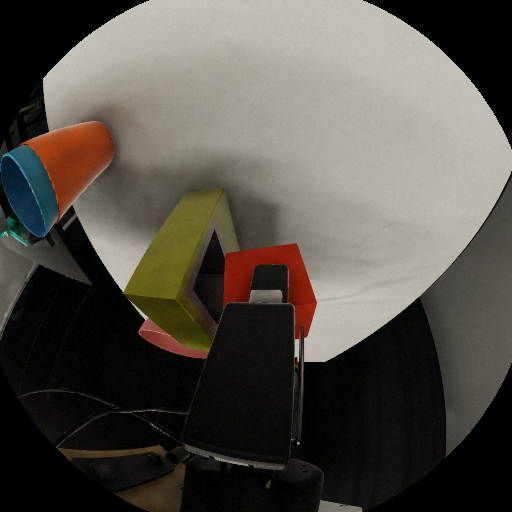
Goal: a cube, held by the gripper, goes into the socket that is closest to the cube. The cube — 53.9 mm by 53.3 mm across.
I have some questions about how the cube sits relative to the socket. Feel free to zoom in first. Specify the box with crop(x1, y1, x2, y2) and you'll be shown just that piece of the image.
crop(120, 180, 330, 390)
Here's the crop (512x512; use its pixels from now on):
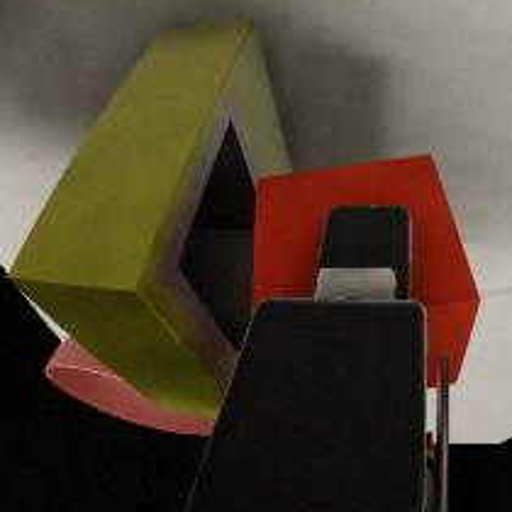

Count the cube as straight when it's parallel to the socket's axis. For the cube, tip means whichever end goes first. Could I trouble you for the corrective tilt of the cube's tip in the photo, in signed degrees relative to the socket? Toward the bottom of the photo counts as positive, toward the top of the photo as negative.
-8°

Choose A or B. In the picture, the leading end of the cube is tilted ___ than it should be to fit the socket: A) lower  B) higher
A

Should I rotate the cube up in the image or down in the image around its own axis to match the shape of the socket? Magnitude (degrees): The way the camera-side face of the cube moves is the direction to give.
Down, 2°

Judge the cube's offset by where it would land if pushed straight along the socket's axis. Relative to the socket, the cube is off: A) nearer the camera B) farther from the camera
B

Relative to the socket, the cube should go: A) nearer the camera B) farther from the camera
A

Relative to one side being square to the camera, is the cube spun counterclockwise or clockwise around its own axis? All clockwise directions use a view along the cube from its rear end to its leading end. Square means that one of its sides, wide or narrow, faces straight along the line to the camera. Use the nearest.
Clockwise

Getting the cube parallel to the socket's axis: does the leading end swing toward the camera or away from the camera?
Away

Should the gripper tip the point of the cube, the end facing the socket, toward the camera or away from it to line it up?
Away from it

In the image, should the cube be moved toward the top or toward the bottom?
Top
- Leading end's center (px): (274, 298)
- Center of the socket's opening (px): (234, 243)
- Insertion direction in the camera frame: [-0.99, 0.02, 0.15]
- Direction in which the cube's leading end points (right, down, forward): [-0.99, 0.14, 0.02]
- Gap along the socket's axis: 11.6 mm
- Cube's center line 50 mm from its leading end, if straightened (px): (437, 299)
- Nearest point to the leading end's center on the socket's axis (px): (270, 243)
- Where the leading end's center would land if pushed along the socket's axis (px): (239, 296)
